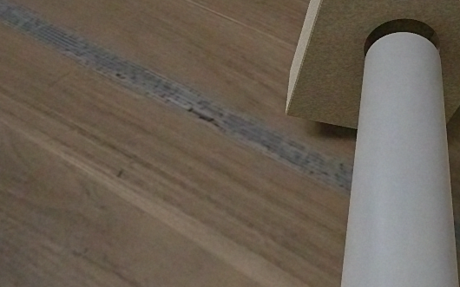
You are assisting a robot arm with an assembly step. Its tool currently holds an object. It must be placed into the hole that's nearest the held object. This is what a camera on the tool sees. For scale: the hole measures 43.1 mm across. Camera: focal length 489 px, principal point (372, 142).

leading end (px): (402, 63)
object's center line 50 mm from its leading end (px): (401, 125)
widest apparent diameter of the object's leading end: 75 px
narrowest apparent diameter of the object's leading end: 61 px
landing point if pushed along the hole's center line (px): (401, 49)
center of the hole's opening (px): (401, 49)
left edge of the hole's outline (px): (364, 53)
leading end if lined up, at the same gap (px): (403, 63)
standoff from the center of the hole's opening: 11.3 mm
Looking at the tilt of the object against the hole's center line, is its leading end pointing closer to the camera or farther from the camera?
farther
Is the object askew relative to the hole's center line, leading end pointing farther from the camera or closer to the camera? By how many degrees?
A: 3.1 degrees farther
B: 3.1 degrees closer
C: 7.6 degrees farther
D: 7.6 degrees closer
C
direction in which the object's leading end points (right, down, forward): [0.05, -0.71, 0.71]
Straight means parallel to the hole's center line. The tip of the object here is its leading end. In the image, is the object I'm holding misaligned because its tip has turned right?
Yes
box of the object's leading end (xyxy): [365, 30, 440, 92]
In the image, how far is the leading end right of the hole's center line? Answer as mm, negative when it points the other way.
-0.3
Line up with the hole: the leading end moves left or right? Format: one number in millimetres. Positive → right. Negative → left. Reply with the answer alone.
0.3
